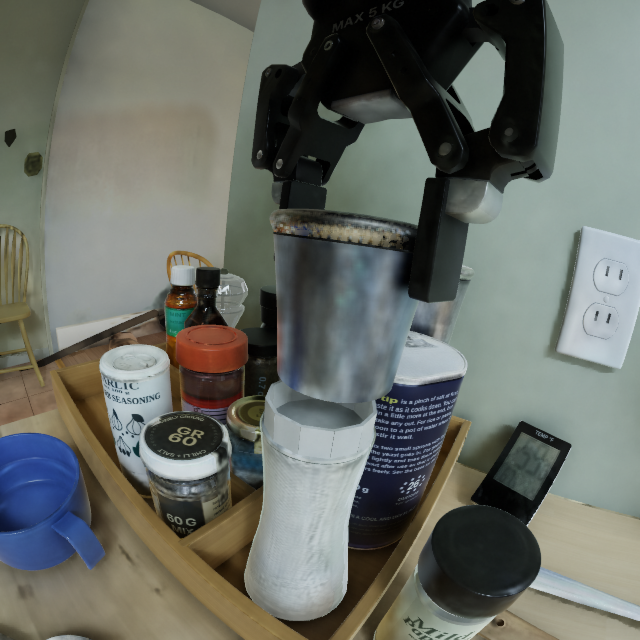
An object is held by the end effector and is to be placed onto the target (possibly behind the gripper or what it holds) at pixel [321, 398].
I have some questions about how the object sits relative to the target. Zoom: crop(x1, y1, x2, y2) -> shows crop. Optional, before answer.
crop(100, 190, 480, 570)
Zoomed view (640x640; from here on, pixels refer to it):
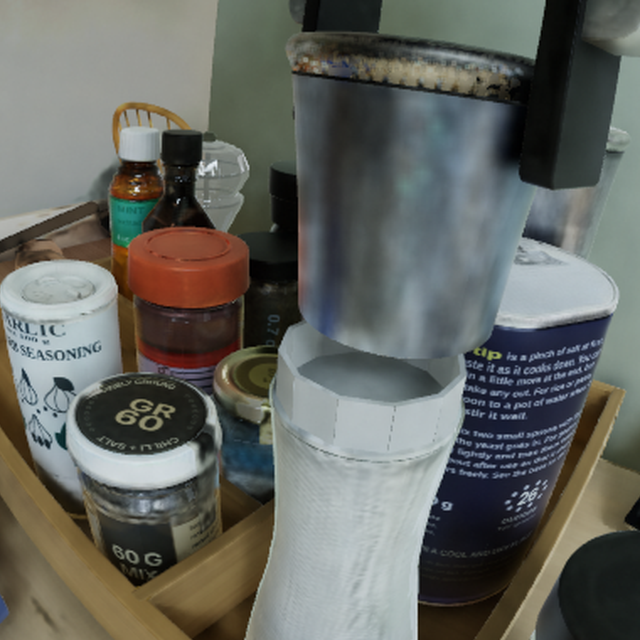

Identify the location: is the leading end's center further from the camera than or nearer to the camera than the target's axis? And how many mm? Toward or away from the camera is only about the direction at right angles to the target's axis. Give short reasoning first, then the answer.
Leading end at (396,311), target at (373,351)
Gap along the axis ≈ 5.8 mm
Pushed straight on, it lands at (393,331)
Its miss has a component of 22.1 px further from the camera
Scale that way ≈ 1.96 px/mm
Offset = 22.1 / 1.96 = 11.3 mm
Answer: 11.3 mm further

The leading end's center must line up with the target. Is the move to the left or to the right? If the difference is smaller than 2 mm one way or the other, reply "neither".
Left
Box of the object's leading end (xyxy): [297, 274, 492, 359]
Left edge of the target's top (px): (280,336)
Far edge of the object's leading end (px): (399,277)
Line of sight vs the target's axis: 60°
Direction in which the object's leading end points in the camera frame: [-0.12, 0.96, 0.26]
